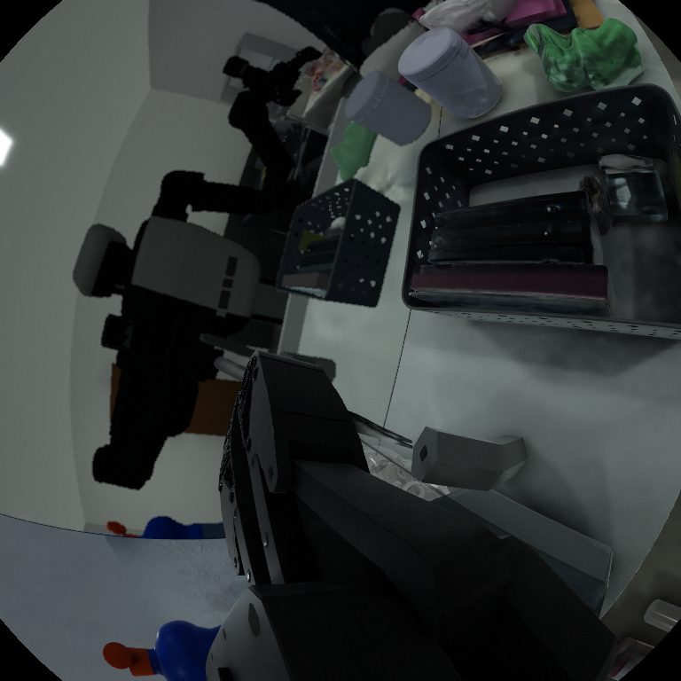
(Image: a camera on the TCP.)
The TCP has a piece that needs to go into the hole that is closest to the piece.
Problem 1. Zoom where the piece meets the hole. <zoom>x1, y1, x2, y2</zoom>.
<zoom>360, 410, 460, 510</zoom>
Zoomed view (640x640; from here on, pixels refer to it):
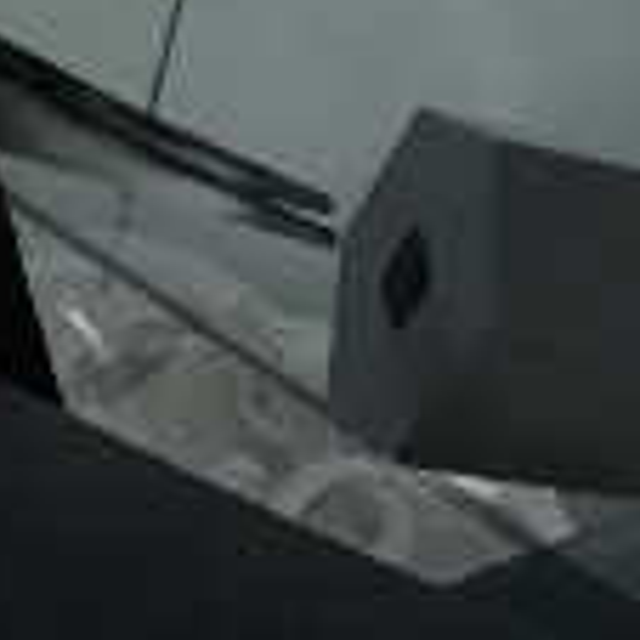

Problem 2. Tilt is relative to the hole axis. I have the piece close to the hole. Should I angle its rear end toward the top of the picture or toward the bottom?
Bottom

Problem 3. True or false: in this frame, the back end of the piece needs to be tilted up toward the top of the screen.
False

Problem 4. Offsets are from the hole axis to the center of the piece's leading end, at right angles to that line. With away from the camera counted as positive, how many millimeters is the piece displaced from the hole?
2.1 mm

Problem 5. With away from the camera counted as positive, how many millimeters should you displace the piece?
-2.1 mm
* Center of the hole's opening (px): (405,279)
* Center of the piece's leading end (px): (332,223)
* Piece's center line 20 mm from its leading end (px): (135,150)
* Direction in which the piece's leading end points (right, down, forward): [0.91, 0.40, 0.05]
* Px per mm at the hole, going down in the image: 11.0
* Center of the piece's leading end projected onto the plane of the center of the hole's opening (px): (405,239)
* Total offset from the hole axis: 4.1 mm
